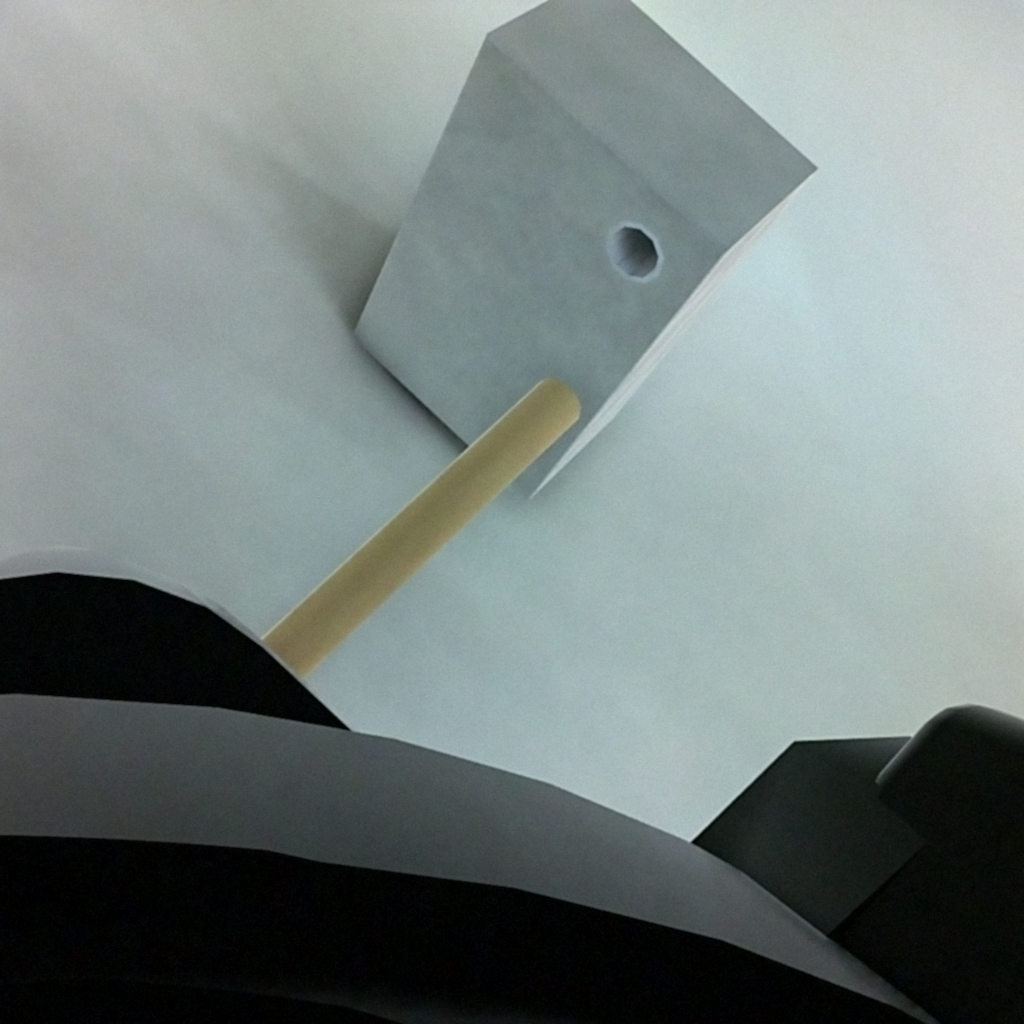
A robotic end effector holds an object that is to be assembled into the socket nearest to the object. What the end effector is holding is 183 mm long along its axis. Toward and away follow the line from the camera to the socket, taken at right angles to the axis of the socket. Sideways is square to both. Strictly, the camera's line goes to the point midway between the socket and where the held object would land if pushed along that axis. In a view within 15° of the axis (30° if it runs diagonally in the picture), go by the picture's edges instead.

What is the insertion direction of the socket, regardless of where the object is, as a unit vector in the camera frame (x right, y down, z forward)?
[0.58, -0.56, 0.59]

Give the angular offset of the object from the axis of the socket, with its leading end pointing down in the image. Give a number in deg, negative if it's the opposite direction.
-1

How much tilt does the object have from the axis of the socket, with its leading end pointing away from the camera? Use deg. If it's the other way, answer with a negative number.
-3

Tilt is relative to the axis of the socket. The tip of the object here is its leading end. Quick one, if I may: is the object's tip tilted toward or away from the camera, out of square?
Toward

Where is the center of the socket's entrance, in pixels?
(634, 252)

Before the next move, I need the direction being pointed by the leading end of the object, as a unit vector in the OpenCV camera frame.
[0.60, -0.59, 0.55]

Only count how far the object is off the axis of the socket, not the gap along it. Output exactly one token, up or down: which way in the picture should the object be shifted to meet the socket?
up

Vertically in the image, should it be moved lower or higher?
Higher

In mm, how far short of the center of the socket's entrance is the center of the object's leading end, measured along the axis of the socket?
28.7 mm

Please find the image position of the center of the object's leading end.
(559, 400)

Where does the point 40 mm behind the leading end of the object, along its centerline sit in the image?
(347, 598)

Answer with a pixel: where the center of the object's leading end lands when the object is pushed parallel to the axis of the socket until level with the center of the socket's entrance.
(672, 298)
